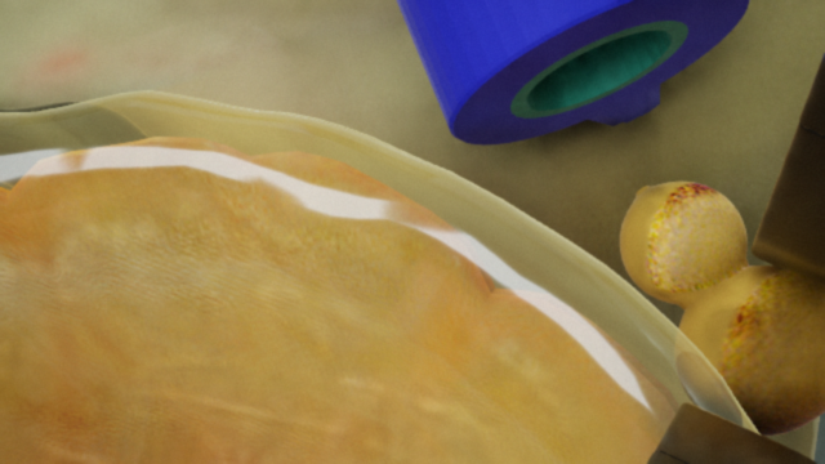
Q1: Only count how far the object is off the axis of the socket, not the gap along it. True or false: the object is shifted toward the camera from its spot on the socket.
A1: True
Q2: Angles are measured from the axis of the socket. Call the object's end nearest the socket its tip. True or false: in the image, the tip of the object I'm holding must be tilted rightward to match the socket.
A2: True
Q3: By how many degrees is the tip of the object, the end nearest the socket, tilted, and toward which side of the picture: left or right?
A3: 12° to the left
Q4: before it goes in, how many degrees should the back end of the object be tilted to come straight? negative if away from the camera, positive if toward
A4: -3°
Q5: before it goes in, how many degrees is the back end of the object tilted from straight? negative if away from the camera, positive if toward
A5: +3°
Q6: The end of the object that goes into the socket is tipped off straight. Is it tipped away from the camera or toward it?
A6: away
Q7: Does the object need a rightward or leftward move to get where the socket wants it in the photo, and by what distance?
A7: Rightward, 1 mm
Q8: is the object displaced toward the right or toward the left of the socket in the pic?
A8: toward the left
